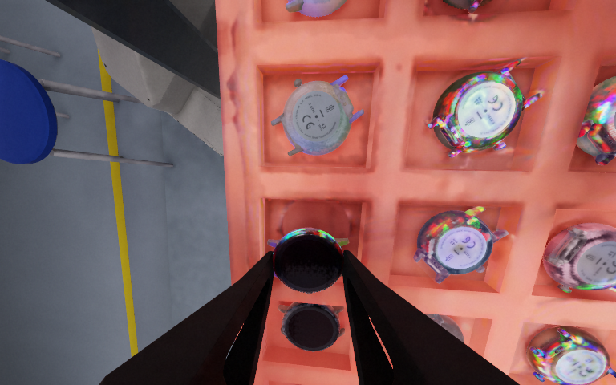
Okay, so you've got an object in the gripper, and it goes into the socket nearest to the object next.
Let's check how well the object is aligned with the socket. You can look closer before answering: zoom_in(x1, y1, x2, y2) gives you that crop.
zoom_in(200, 100, 430, 330)
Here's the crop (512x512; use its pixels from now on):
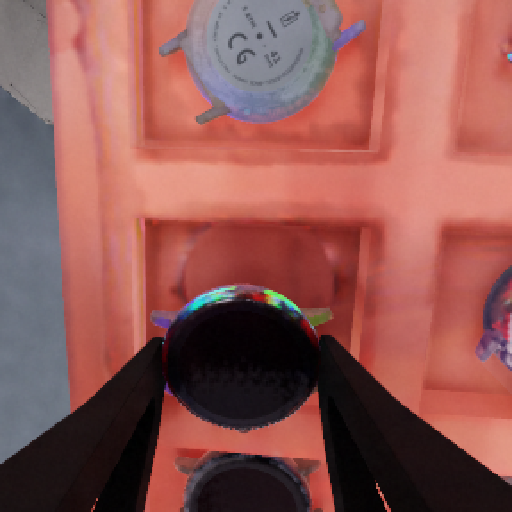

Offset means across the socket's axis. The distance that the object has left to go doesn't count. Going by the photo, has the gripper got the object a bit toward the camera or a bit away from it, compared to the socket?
A bit away from the camera, 7 mm.

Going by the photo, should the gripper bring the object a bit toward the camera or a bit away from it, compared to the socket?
A bit toward the camera, 7 mm.

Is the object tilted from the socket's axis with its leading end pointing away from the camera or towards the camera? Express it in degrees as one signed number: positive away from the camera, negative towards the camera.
-3

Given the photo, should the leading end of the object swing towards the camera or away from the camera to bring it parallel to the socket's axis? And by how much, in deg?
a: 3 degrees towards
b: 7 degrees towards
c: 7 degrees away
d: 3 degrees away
d

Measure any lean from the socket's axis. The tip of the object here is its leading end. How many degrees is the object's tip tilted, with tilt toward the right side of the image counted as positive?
-4°

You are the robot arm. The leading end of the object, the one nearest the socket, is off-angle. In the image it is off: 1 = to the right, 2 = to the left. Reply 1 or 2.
2

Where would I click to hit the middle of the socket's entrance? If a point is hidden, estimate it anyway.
(244, 315)

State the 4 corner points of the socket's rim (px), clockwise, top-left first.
(129, 217), (371, 227), (356, 410), (134, 391)

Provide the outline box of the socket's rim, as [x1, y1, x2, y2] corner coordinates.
[129, 217, 371, 410]

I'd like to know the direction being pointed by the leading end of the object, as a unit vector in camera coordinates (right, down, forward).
[0.03, -0.25, 0.97]

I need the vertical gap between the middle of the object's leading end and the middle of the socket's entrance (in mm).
3 mm

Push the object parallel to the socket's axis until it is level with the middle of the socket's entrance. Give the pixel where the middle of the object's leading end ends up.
(242, 337)

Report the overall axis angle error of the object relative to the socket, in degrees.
5 degrees
